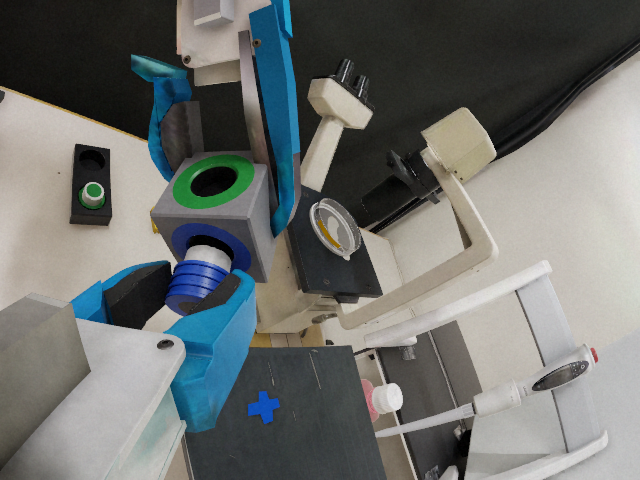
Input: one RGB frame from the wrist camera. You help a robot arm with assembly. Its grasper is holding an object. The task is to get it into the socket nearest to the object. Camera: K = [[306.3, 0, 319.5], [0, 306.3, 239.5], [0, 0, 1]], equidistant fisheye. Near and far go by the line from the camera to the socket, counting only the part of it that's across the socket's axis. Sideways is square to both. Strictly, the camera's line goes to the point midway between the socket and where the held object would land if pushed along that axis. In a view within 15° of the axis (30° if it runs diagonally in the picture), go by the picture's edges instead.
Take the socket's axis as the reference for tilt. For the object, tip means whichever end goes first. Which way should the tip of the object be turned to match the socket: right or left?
Right
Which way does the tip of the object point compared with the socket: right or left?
Left
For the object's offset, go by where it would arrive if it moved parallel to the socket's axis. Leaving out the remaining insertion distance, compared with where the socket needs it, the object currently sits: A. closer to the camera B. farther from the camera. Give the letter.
B
